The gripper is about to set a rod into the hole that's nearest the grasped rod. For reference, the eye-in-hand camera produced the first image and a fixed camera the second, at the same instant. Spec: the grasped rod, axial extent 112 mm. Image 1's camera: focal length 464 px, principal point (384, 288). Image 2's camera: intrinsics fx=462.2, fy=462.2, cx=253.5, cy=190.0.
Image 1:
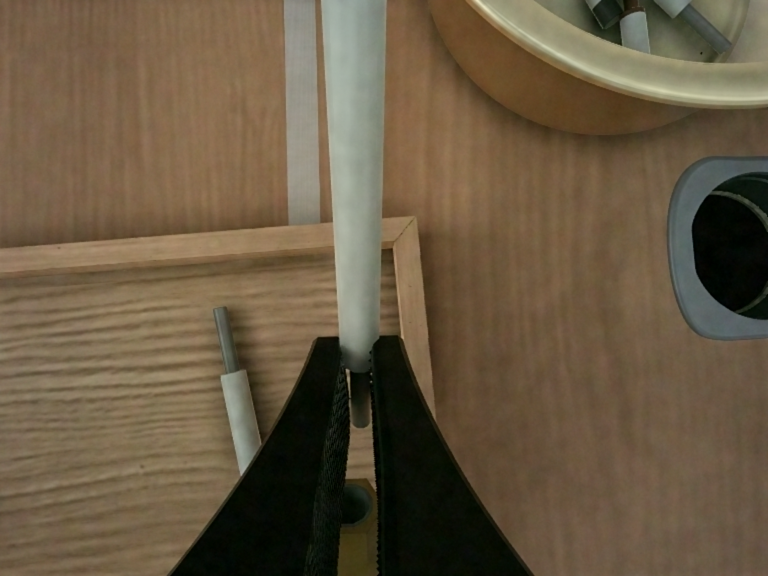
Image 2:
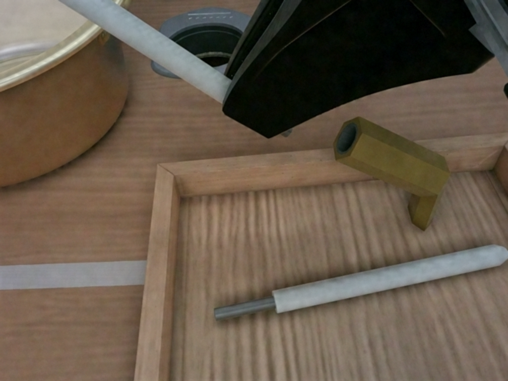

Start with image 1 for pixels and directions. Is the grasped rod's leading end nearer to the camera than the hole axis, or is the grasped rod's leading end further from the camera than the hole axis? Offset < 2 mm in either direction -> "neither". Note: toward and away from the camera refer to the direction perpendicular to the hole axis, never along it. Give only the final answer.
Further
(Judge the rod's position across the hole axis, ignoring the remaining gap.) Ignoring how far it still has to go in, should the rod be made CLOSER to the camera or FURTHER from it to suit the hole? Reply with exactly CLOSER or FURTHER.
CLOSER
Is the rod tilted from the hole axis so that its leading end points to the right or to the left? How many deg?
Left, 0.7°
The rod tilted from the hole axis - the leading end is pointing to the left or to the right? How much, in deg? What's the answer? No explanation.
Left, 0.7°
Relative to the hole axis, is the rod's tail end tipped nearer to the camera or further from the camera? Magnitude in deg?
Nearer, 9.5°
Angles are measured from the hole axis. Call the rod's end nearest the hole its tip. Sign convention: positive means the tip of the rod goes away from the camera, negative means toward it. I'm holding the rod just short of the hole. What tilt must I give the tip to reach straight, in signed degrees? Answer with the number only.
-9.5
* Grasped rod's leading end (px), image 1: (360, 420)
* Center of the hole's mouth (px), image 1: (348, 504)
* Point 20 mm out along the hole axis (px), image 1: (344, 446)
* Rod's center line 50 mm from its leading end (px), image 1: (358, 249)
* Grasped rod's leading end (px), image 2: (288, 132)
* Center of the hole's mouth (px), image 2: (346, 138)
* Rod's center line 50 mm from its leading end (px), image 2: (166, 52)
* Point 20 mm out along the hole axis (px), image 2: (298, 117)
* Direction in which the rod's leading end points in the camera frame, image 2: [0.78, 0.43, 0.45]
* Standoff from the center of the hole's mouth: 17.7 mm
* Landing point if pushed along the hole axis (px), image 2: (329, 149)
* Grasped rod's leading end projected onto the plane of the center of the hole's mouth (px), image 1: (363, 470)
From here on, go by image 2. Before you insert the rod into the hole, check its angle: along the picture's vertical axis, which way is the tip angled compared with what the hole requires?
Down
